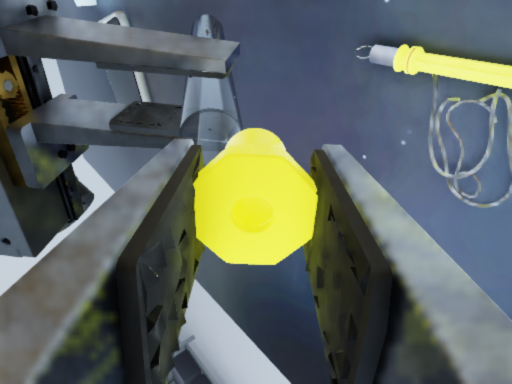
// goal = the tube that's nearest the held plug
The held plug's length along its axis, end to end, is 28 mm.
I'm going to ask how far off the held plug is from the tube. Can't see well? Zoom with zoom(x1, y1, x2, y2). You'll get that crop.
zoom(100, 40, 350, 290)
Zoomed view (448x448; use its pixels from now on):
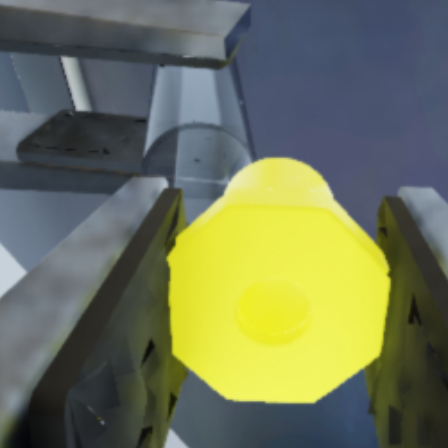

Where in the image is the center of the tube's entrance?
[200, 179]

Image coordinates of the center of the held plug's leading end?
[278, 211]

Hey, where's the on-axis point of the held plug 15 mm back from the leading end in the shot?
[276, 256]

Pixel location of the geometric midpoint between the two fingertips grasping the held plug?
[278, 284]

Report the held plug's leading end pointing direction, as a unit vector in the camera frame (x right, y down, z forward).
[0.01, -0.45, 0.89]

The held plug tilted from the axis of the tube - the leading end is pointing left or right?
right

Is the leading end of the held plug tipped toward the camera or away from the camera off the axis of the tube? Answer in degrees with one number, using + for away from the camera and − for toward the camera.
9

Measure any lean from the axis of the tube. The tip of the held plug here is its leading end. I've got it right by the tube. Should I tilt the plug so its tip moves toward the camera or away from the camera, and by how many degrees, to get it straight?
Tip toward the camera, 9°

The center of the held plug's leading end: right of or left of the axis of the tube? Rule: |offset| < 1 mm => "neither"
right

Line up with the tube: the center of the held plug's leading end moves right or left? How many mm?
10.8 mm left
